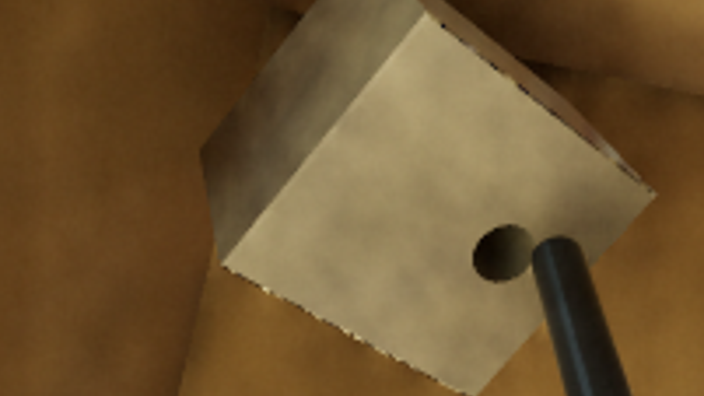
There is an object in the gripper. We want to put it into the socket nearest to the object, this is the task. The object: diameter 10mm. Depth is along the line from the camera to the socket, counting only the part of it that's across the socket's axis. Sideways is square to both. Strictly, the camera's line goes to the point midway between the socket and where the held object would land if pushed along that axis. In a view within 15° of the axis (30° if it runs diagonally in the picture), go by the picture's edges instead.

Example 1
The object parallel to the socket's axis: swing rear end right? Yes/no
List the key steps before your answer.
Leading end at (555, 251)
30 mm back along its center line: (587, 359)
If it were straight, that would be at (621, 344)
The difference has a component of 36.2 px left
At about 6.23 px/mm, that's 36.2 / 6.23 = 5.8 mm
Its rear end leans asin(5.8 / 30) = 11° that way, so its leading end points right
=> Yes
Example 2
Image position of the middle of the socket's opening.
(504, 254)
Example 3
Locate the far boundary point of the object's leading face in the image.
(565, 268)
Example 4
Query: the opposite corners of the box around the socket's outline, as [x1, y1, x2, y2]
[472, 224, 535, 282]
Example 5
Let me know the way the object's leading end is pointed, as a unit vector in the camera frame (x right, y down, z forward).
[-0.16, -0.57, 0.81]
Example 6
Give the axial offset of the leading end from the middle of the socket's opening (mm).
7.8 mm
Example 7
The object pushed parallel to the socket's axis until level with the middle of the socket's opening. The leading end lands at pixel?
(540, 231)
